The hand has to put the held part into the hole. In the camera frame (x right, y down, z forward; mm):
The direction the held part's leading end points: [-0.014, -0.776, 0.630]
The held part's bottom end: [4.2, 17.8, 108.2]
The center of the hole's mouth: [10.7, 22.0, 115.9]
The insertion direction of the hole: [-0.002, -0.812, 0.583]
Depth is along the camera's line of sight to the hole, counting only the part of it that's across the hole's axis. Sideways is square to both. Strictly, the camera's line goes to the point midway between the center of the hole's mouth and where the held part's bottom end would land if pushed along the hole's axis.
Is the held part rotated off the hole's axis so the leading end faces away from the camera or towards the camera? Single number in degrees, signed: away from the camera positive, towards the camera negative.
3
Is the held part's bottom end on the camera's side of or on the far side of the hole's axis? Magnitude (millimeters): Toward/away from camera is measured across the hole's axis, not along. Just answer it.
9.1 mm to the camera's side
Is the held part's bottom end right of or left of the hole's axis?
left
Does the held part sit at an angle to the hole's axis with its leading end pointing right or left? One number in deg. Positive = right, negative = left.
-1
